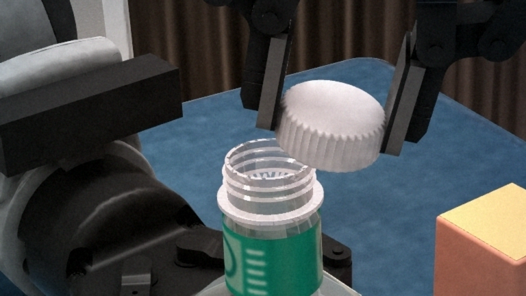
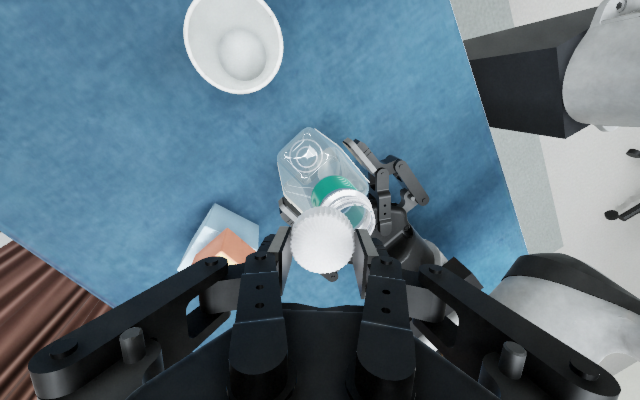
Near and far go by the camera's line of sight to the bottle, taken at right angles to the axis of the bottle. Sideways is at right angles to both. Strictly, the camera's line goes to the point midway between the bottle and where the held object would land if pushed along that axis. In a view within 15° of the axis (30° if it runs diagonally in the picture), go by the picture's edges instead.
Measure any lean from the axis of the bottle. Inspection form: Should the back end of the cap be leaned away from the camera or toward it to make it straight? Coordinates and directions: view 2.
The back end should be leaned 11.0° away from the camera.

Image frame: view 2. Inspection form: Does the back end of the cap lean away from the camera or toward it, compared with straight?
The back end leans 11.0° toward the camera.

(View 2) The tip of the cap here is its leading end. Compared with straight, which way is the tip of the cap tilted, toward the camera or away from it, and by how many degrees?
Away from the camera, 11.0°

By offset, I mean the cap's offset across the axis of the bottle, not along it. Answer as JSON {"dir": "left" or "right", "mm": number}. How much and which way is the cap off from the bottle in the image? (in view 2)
{"dir": "left", "mm": 18.7}

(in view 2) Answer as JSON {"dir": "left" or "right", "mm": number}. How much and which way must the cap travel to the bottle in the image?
{"dir": "right", "mm": 18.7}

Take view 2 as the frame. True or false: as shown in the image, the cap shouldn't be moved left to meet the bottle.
True

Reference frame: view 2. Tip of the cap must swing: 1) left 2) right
1

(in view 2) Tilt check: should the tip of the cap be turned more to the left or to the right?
left
